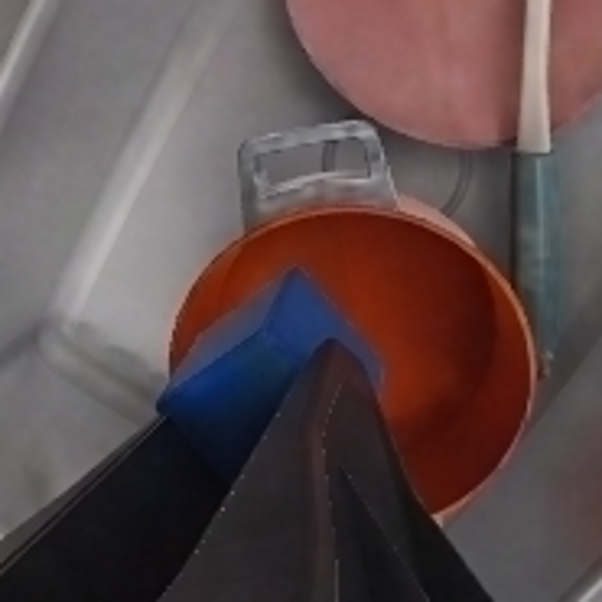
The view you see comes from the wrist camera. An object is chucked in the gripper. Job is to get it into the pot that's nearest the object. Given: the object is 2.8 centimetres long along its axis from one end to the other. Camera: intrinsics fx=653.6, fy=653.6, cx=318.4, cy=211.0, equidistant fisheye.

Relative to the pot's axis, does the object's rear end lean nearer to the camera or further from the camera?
further

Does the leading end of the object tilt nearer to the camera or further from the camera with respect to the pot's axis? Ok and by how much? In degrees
nearer, 8°

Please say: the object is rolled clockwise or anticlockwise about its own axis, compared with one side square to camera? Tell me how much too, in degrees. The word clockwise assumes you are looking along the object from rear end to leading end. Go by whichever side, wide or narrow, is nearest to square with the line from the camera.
clockwise, 31°

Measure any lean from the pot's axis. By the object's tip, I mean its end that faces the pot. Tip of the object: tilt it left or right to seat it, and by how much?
Left by 2°

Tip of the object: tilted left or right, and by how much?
Right by 2°

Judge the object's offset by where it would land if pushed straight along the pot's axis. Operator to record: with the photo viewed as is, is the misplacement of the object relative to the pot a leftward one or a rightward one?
Leftward

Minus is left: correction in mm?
14.2 mm

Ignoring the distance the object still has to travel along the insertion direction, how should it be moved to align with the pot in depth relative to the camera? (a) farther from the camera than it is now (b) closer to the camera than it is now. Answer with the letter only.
a

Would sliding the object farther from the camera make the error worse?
No

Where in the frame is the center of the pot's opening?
x=350, y=390

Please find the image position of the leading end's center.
x=291, y=348

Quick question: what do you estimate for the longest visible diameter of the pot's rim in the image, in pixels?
355 px

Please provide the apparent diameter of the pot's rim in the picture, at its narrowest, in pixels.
317 px

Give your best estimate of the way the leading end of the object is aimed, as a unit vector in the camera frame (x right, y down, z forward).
[0.15, -0.31, 0.94]

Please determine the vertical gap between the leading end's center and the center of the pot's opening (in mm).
8.8 mm

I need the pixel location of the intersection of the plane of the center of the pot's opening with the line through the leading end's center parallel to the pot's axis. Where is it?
x=296, y=333
